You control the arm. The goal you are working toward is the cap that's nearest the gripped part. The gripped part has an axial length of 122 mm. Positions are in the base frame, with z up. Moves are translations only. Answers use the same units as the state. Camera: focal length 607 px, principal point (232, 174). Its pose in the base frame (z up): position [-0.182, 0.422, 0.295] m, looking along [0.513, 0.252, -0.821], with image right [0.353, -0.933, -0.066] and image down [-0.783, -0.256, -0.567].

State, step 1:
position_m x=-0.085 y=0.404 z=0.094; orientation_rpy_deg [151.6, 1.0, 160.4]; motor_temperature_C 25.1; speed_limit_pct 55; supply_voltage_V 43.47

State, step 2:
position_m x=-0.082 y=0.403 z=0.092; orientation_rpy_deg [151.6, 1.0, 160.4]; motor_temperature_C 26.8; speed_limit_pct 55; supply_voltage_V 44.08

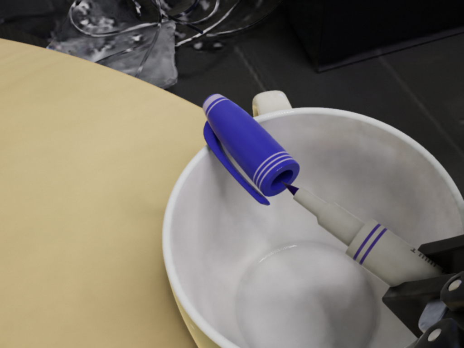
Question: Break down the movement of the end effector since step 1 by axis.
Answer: x=0.003 y=-0.001 z=-0.002
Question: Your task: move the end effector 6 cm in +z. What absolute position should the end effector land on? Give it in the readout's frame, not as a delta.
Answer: x=-0.082 y=0.403 z=0.152
